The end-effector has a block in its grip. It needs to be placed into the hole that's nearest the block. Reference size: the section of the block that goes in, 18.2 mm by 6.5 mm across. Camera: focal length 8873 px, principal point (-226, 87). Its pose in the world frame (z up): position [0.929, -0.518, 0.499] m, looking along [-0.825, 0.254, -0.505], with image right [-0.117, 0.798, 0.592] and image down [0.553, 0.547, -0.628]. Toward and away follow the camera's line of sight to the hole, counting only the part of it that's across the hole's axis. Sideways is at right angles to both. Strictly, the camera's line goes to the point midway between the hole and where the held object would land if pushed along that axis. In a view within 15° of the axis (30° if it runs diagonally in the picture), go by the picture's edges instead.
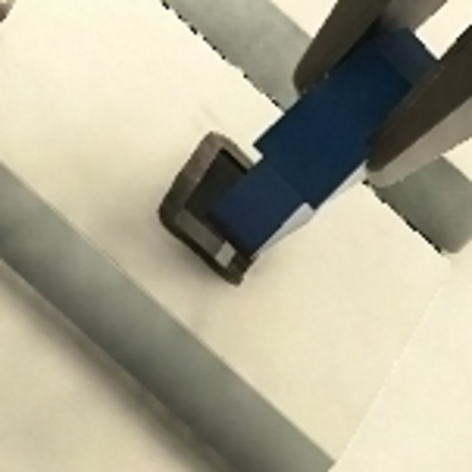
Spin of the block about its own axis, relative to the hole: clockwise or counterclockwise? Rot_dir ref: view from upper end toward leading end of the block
clockwise
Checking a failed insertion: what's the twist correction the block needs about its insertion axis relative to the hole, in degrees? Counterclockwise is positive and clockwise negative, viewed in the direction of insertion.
11.5°
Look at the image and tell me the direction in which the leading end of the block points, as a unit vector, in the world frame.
[0.07, -0.01, -1.00]
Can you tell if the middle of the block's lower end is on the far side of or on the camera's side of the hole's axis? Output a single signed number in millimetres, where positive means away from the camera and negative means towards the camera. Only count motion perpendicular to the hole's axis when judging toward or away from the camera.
-0.9
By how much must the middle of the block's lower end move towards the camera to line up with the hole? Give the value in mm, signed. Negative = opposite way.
-0.9
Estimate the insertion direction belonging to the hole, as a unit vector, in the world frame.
[0.00, 0.00, -1.00]
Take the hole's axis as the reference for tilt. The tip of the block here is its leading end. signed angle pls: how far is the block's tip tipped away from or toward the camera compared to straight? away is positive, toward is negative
-4.1°
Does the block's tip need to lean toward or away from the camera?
It needs to lean away from the camera.
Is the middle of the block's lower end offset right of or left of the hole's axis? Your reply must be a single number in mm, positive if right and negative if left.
3.3
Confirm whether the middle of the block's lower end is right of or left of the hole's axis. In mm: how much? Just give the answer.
right, 3.3 mm
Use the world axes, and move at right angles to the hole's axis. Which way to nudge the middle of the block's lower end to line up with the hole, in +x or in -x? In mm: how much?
-x, 2.0 mm
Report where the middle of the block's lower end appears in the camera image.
(256, 219)
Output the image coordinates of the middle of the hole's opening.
(224, 207)
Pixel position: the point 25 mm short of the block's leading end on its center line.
(410, 61)
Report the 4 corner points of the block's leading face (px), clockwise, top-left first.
(203, 216), (266, 177), (309, 221), (246, 262)
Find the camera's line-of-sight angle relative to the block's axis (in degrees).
65.3 degrees
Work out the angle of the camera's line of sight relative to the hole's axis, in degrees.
61.1 degrees
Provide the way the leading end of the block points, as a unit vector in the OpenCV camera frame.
[-0.61, 0.66, 0.44]
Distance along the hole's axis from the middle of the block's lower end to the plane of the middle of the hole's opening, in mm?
2.2 mm
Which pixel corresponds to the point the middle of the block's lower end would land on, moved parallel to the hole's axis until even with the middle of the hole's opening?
(243, 232)
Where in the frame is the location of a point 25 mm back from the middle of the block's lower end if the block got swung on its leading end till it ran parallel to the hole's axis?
(406, 68)
